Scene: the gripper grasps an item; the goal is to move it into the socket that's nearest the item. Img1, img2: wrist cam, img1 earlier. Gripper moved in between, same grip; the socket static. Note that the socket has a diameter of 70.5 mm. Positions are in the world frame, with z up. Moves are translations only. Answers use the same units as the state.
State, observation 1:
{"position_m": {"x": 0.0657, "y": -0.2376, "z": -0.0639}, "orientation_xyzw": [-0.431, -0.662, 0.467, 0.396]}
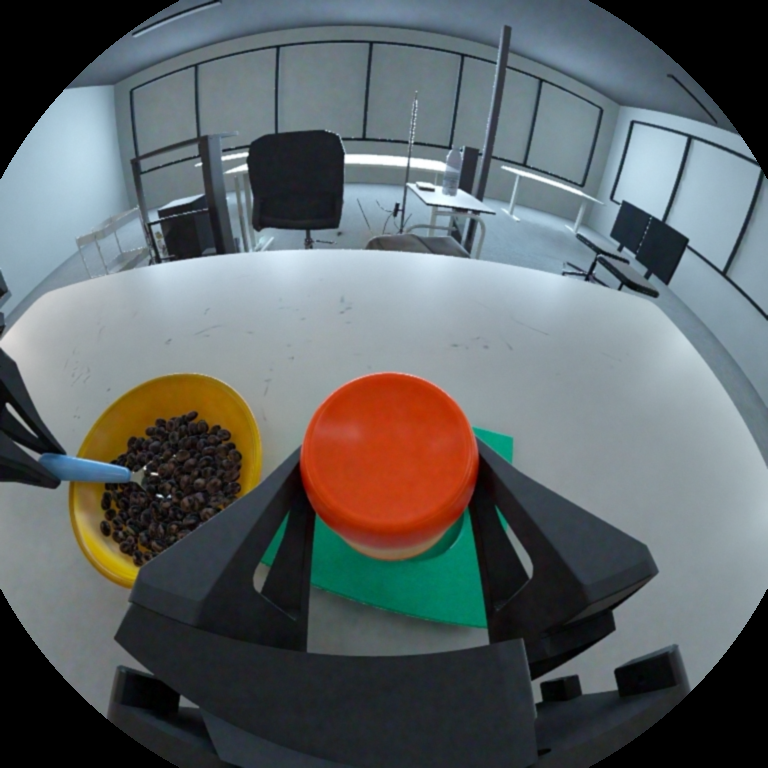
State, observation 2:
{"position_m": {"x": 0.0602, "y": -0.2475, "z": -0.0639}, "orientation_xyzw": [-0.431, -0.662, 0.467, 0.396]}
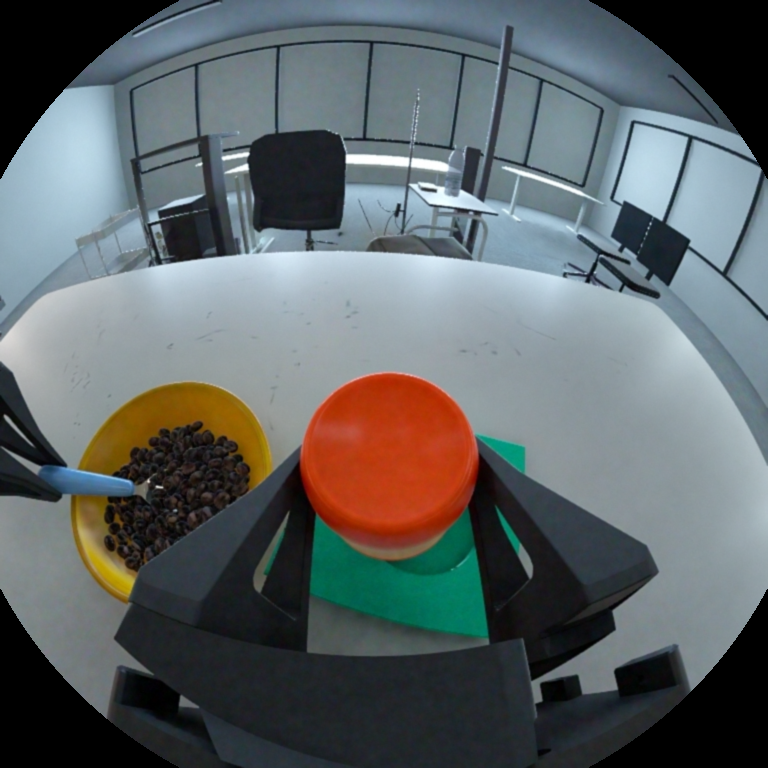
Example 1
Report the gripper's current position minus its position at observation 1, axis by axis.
{"x": -0.0055, "y": -0.0099, "z": 0.0000}
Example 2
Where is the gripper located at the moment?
{"x": 0.0602, "y": -0.2475, "z": -0.0639}
